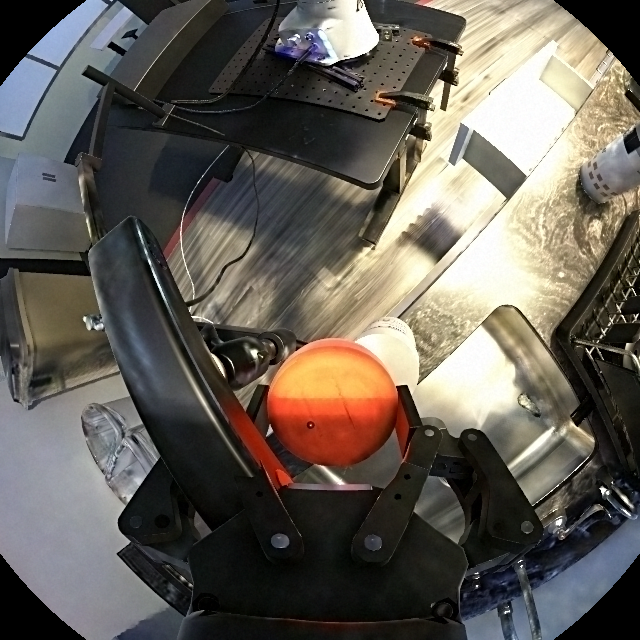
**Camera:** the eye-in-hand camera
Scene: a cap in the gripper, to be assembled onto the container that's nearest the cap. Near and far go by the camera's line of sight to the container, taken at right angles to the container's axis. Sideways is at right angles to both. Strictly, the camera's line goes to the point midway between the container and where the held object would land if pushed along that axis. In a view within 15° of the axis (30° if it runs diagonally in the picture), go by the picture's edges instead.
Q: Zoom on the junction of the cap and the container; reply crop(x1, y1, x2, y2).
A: crop(250, 290, 450, 490)
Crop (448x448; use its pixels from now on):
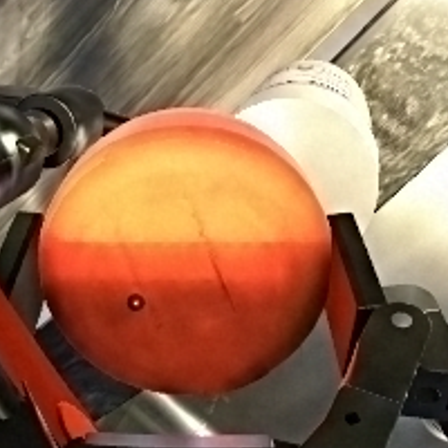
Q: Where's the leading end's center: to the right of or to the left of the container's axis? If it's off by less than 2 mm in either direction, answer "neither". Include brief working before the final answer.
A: Leading end at [187, 232], container at [289, 188]
Gap along the axis ≈ 56.3 mm
Pushed straight on, it lands at [223, 180]
Its miss has a component of 63.3 px left
Scale that way ≈ 2.71 px/mm
Offset = 63.3 / 2.71 = 23.4 mm
=> Left
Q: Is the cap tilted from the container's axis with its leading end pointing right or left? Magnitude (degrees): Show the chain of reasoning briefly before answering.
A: Leading end at [187, 232]
30 mm back along its center line: [184, 277]
If it were straight, that would be at [157, 274]
The difference has a component of 25.5 px right
At about 4.19 px/mm, that's 25.5 / 4.19 = 6.1 mm
Its back end leans asin(6.1 / 30) = 12° that way, so its leading end points left
=> 12° left
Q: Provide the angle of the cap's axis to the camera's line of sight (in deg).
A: 21
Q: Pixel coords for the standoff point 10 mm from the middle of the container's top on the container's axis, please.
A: [287, 195]
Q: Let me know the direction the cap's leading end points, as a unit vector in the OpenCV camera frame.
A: [0.07, -0.10, 0.99]
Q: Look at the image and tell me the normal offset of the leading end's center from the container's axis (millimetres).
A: 24.6
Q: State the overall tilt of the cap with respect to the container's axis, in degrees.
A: 12
